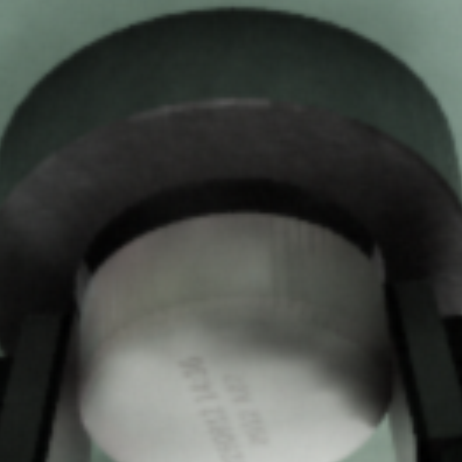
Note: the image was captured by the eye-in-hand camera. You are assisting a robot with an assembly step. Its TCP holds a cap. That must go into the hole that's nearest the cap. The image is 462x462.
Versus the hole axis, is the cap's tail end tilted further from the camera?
yes

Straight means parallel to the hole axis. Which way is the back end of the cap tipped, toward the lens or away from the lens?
Away from the lens

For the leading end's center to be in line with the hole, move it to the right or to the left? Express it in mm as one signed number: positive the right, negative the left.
0

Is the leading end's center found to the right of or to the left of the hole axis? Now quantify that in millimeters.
0 mm
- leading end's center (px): [234, 309]
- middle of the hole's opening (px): [231, 289]
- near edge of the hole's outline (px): [228, 177]
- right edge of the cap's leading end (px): [385, 301]
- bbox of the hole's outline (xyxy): [75, 177, 384, 389]
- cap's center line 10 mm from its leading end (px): [236, 371]
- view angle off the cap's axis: 54°
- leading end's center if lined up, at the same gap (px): [232, 310]
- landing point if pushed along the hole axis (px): [234, 289]
